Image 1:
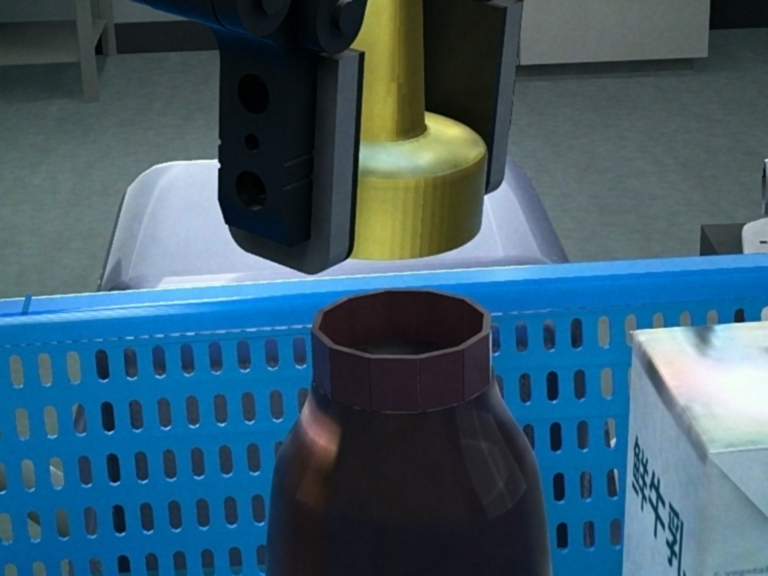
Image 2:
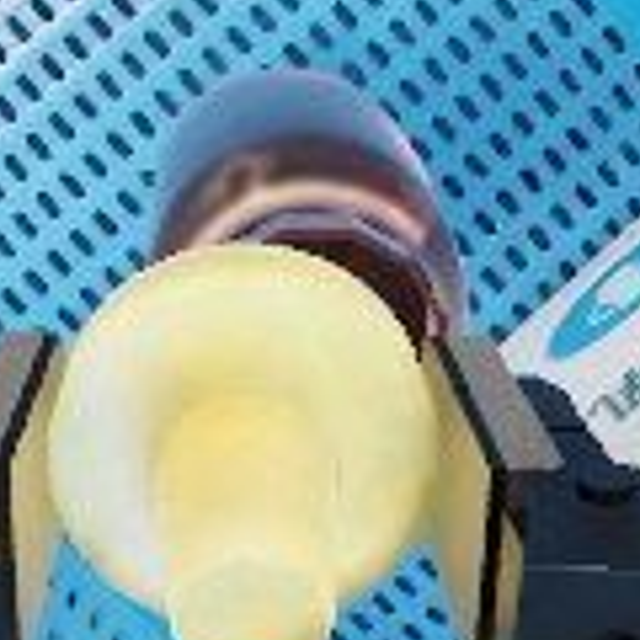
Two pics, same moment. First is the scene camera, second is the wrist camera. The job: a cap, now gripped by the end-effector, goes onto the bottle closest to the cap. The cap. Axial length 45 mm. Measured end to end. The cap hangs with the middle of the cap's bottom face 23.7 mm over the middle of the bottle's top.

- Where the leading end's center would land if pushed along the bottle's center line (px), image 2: [243, 357]
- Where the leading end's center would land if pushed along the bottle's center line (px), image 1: [373, 339]

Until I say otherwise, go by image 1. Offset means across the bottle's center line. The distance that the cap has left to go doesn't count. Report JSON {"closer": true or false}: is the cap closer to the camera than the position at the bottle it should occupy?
{"closer": true}

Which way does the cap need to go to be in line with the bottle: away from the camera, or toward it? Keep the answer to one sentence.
It needs to go away from the camera.
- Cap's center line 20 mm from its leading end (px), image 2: [246, 492]

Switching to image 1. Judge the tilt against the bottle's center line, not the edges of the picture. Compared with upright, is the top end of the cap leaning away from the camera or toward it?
toward

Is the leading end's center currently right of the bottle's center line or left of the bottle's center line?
Left

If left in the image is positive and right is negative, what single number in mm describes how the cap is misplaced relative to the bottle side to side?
+5.4 mm
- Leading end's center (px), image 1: [369, 217]
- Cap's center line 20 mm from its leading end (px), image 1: [375, 109]
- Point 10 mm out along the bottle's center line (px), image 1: [400, 271]
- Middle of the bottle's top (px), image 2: [318, 354]
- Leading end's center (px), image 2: [242, 414]
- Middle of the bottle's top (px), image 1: [401, 321]

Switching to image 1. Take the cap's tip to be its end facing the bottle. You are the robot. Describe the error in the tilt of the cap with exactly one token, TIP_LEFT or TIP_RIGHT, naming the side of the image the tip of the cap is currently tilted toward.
TIP_LEFT

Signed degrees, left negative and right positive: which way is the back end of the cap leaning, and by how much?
+5°
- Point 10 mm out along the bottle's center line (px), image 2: [323, 376]
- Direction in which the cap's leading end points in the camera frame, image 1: [-0.05, 0.91, 0.40]

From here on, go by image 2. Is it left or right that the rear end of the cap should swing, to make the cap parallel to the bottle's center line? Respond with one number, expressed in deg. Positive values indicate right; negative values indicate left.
-1
